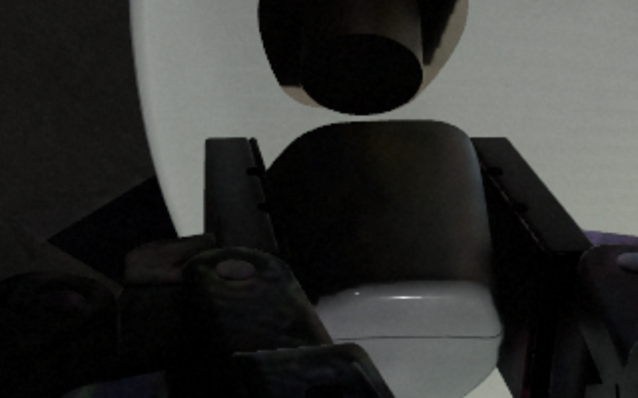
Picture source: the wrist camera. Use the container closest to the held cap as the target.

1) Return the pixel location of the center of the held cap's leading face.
(361, 210)
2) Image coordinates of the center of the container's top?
(361, 76)
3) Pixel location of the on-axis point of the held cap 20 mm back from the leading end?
(381, 348)
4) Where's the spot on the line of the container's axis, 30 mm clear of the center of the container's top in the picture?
(359, 245)
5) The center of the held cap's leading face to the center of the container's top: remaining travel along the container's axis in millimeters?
22.5 mm
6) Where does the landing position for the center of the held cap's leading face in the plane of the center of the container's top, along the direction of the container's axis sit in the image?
(362, 88)
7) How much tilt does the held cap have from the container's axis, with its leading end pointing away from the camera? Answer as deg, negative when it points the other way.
-7
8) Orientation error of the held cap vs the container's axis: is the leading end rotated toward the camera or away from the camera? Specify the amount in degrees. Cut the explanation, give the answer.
toward, 7°
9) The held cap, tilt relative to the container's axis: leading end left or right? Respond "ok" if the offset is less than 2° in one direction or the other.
left
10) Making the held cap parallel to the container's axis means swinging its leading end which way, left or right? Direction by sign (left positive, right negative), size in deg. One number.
-8
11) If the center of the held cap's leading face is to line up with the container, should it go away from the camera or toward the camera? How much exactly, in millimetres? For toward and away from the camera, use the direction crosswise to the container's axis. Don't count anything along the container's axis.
toward, 2.7 mm
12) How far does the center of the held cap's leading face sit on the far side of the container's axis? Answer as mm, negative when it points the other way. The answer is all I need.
2.7
